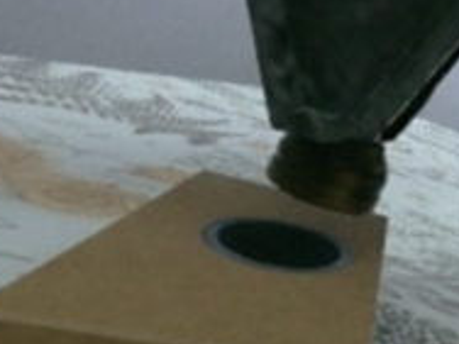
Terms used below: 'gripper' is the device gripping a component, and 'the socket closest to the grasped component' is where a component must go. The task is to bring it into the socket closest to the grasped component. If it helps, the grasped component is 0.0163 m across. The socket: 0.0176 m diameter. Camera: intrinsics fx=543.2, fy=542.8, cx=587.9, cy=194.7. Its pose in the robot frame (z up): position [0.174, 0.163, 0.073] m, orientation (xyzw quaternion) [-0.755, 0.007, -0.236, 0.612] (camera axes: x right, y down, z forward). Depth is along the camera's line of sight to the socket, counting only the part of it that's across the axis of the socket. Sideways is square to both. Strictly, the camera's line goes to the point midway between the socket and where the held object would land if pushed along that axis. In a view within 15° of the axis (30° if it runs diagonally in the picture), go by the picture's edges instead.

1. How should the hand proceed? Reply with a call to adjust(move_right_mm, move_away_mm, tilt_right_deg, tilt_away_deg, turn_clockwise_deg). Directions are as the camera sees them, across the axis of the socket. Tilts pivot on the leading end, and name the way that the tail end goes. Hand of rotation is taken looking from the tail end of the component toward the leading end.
adjust(-3.2, 2.7, -7, 1, 0)
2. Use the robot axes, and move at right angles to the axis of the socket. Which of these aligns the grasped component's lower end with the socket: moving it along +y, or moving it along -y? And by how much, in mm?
+y, 2.4 mm
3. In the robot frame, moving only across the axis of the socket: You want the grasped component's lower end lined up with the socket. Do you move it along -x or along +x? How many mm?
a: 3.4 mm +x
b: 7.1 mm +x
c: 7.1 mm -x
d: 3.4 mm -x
d
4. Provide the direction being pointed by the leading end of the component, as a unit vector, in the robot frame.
[-0.12, 0.01, -0.99]
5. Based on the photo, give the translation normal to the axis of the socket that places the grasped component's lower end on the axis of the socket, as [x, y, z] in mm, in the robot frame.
[-3.4, 2.4, 0.0]
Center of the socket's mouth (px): (282, 243)
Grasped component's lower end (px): (321, 191)
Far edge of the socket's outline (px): (288, 225)
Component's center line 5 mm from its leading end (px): (334, 162)
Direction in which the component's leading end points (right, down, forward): [-0.46, 0.88, 0.10]
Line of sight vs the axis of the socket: 68.6°
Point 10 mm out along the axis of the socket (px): (299, 184)
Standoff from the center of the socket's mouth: 10.5 mm
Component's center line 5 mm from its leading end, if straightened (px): (330, 161)
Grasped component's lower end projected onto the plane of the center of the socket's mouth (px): (302, 254)
